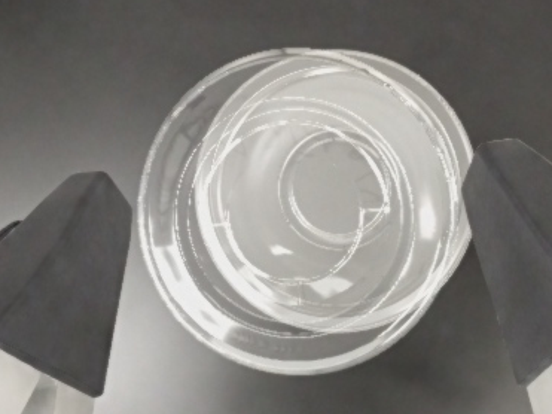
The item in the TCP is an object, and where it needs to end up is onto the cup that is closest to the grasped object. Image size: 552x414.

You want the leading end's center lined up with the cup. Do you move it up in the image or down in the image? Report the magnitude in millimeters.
up, 3.0 mm
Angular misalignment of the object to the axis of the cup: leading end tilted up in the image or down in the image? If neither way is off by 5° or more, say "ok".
ok
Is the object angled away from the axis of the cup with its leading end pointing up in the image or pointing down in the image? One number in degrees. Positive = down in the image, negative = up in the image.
-1
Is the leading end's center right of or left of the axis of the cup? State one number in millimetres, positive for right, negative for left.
-5.2
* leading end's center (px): (294, 212)
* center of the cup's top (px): (331, 191)
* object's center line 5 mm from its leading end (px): (292, 215)
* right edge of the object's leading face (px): (461, 213)
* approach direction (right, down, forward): [0.14, -0.02, 0.99]
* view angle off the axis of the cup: 3°
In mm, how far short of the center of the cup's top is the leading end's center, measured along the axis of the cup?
Hard to tell from nearly end-on: probably 0 to 8 mm. A look from the side would settle it.
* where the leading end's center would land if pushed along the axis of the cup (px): (297, 210)
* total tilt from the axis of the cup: 3°
